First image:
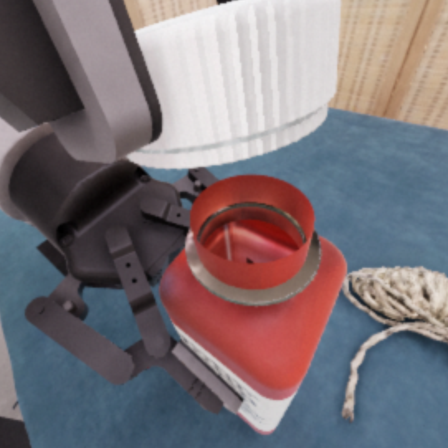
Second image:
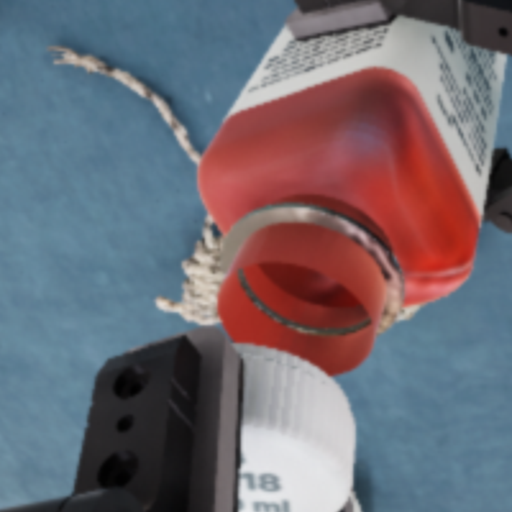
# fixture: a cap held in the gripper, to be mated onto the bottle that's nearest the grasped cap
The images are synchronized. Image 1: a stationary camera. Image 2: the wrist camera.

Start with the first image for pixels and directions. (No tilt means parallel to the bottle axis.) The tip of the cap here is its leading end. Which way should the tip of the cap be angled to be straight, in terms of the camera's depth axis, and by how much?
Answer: Away from the camera, 10°
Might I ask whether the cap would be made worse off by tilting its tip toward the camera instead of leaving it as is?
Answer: Yes
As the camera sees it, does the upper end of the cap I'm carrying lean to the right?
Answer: No
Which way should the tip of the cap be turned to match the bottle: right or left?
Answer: Left
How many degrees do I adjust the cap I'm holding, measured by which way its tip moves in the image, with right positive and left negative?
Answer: -4°
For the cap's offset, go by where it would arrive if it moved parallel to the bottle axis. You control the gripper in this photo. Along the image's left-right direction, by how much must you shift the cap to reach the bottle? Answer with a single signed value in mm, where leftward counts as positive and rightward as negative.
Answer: -5.9 mm
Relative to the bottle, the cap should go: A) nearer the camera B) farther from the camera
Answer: B
